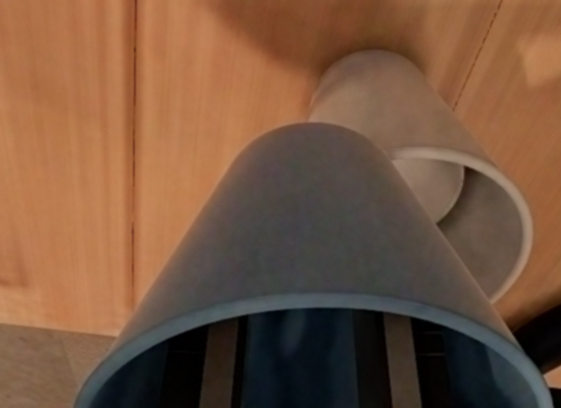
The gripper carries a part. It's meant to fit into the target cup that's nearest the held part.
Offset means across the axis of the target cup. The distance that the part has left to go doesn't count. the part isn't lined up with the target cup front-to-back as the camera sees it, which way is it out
forward, toward the camera

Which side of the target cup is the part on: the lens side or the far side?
the lens side

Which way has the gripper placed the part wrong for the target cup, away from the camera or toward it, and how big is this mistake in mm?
Toward the camera, 37.7 mm.

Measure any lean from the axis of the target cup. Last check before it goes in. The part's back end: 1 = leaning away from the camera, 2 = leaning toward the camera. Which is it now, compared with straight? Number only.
2

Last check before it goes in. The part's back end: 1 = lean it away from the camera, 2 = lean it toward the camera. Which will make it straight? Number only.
1

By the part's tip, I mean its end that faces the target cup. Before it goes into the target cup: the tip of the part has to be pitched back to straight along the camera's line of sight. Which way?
Toward the lens

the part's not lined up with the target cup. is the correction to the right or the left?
to the right

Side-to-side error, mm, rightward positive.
-25.3 mm
